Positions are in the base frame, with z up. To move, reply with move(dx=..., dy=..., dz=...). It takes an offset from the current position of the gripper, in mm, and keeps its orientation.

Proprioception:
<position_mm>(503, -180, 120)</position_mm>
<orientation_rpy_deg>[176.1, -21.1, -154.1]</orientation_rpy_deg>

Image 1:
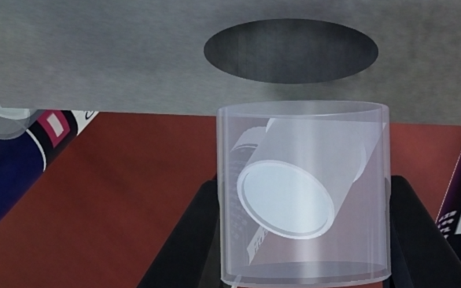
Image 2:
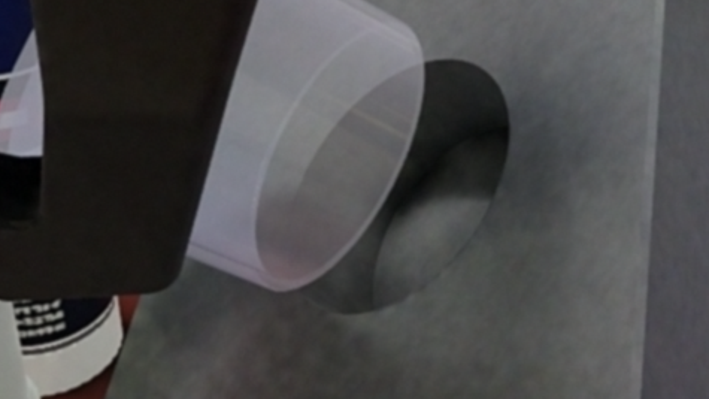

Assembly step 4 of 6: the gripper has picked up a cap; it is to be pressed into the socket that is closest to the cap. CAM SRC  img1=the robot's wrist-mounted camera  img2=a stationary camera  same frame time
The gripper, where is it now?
(503, -180, 120)

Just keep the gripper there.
move(dx=0, dy=0, dz=0)

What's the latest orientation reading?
[176.1, -21.1, -154.1]
